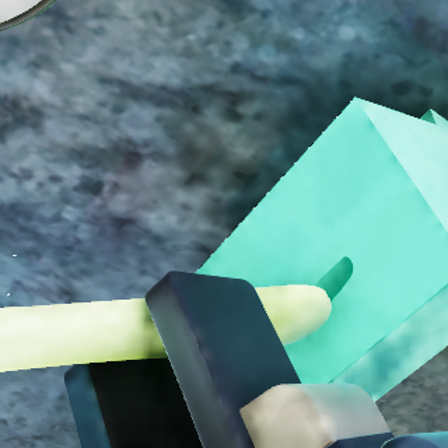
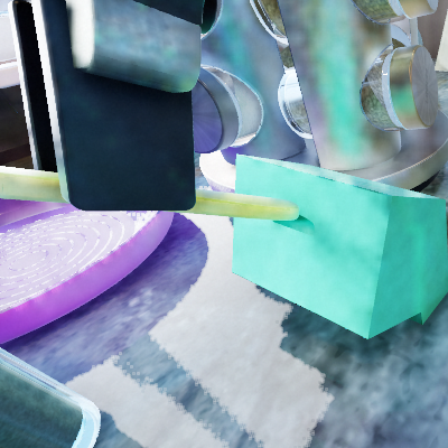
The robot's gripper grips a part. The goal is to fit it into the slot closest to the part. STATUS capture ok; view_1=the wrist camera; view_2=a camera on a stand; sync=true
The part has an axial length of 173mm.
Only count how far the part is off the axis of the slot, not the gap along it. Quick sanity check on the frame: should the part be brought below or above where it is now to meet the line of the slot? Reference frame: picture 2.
Below

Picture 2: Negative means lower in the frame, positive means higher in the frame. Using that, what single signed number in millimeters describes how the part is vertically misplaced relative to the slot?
+4.4 mm

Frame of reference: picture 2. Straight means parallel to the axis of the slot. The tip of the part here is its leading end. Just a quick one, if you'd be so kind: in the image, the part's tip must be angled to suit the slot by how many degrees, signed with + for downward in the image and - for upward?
-4°

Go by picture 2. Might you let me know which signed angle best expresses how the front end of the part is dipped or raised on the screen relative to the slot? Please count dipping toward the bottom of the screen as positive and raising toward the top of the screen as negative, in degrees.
+4°

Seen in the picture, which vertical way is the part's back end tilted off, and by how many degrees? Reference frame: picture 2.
Up, 4°

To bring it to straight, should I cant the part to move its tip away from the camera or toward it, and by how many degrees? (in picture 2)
Tip away from the camera, 2°

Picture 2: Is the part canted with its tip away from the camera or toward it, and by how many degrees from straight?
Tip toward the camera, 2°

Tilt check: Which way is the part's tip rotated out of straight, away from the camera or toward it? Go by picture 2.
The tip is rotated 2° toward the camera.

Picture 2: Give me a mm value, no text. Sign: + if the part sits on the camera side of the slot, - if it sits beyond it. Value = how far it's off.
4.0

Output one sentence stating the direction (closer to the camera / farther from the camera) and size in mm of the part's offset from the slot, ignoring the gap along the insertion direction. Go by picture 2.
The part is 4.0 mm closer to the camera.
